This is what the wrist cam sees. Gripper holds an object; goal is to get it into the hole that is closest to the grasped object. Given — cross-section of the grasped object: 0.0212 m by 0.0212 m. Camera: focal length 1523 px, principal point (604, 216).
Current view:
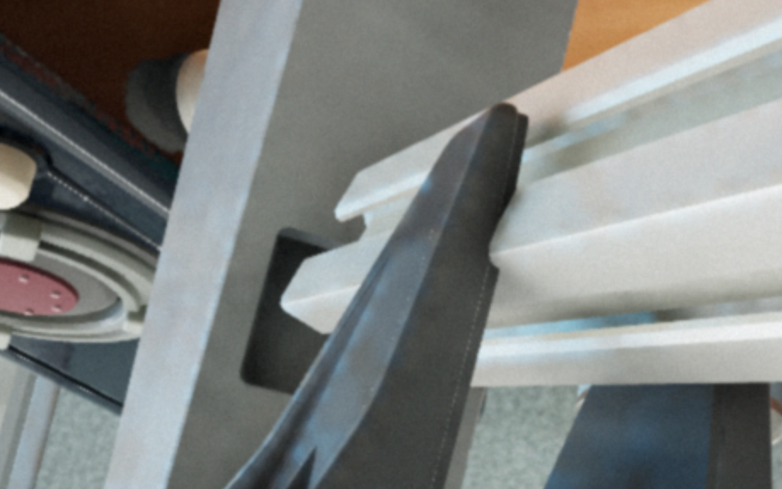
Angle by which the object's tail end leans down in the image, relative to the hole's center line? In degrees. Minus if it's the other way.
0
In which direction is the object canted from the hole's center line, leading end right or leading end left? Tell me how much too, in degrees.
0°
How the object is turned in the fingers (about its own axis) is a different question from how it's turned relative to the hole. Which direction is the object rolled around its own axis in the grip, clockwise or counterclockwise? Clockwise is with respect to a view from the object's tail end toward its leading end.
clockwise
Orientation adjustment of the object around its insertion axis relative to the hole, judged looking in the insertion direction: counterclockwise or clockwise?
counterclockwise
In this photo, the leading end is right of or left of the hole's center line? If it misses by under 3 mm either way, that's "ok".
ok
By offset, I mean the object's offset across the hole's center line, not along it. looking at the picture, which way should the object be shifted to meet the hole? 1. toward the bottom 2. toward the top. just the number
1
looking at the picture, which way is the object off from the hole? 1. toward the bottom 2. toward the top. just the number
2
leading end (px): (389, 278)
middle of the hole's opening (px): (335, 322)
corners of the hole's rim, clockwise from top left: (279, 224), (428, 267), (390, 419), (236, 381)
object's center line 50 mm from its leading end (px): (534, 243)
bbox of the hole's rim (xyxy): [236, 224, 428, 419]
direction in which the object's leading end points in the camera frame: [-0.42, 0.11, 0.90]
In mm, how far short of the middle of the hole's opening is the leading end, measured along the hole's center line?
Can't tell exactly from nearly end-on: about 18 to 41 mm. A side view would help.
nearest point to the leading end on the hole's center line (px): (384, 316)
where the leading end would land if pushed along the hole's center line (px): (339, 288)
